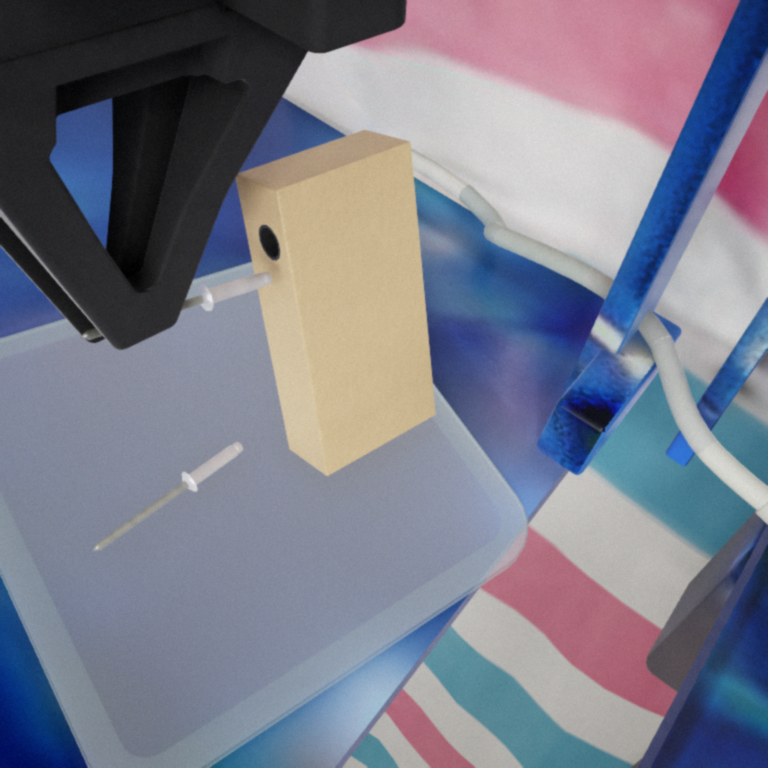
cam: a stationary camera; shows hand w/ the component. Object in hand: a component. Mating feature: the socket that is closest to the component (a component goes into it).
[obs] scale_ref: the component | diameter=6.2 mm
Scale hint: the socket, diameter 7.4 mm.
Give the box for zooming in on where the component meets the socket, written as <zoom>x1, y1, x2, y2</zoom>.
<zoom>170, 180, 330, 340</zoom>
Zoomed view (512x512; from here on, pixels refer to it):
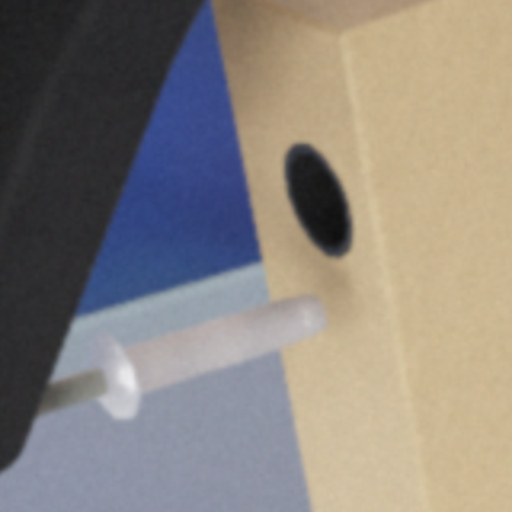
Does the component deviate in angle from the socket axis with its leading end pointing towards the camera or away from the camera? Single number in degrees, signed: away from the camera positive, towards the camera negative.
4
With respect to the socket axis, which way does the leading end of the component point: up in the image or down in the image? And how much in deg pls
5° down
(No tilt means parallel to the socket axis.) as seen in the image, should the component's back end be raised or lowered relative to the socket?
it should be lowered.
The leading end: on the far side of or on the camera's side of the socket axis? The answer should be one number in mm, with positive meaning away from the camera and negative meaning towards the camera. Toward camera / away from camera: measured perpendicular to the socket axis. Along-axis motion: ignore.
-0.2
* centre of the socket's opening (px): x=318, y=200
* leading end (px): x=322, y=310
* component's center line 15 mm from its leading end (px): x=144, y=366
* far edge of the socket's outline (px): x=297, y=209
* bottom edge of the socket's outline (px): x=338, y=248
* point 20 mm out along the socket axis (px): x=78, y=296
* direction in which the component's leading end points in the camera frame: [0.76, -0.33, 0.56]
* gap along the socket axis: 3.2 mm
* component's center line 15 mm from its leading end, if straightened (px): x=144, y=385
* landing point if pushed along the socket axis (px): x=359, y=295
